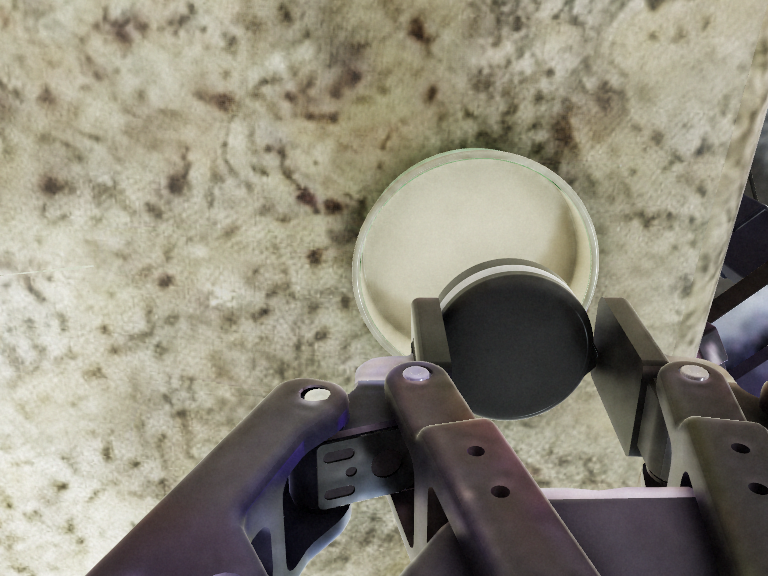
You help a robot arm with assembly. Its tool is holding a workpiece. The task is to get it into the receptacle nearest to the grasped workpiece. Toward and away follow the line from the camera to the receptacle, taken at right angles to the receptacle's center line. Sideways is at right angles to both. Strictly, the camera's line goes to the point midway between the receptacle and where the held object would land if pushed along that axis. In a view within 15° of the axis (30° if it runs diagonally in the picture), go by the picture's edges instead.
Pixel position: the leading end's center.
(503, 329)

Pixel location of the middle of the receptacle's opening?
(475, 274)

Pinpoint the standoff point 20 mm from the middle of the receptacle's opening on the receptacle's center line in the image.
(485, 301)

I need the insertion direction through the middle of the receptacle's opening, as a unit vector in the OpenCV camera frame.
[-0.01, -0.38, 0.93]

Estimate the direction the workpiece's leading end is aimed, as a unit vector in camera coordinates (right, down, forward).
[-0.02, -0.37, 0.93]

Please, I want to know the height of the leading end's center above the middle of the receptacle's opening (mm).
29.0

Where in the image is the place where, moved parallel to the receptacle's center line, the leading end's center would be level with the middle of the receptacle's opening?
(486, 287)

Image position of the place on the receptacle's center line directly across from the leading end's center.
(490, 314)

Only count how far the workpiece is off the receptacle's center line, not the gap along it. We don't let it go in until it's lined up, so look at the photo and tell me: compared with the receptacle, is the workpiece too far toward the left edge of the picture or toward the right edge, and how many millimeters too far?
Toward the right edge, 1.6 mm

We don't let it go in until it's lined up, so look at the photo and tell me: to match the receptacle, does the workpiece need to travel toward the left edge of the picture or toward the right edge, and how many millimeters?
Toward the left edge, 1.6 mm

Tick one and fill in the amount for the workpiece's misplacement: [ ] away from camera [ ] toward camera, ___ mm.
Away from camera, 5.3 mm
